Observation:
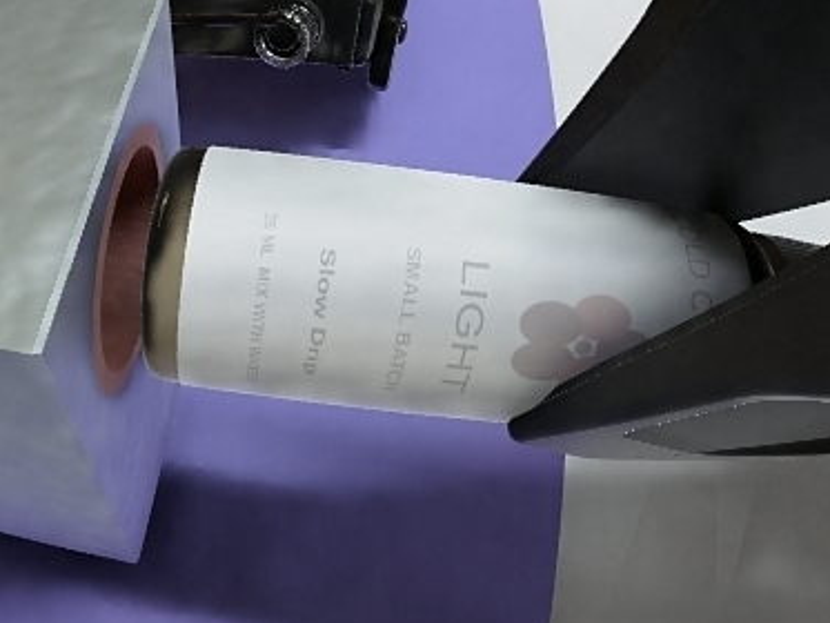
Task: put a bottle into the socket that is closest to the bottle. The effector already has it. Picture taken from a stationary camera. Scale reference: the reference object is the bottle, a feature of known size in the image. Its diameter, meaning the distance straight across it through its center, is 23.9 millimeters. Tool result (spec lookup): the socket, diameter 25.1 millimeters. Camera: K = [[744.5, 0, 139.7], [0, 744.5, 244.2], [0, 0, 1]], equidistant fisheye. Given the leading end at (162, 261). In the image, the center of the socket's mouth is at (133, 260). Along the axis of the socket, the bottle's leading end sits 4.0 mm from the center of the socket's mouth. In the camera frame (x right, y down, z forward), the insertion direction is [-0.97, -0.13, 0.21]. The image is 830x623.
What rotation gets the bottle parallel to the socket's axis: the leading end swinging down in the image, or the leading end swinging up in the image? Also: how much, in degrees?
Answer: Up, 1°

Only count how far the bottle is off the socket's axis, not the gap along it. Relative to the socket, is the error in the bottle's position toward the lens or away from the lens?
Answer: Toward the lens

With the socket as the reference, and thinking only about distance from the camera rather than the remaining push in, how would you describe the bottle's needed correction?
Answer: Further from the camera

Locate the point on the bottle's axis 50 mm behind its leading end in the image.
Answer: (631, 316)

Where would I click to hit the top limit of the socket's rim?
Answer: (149, 146)

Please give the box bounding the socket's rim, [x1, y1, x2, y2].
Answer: [100, 145, 159, 373]

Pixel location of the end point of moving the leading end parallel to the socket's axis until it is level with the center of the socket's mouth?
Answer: (123, 255)
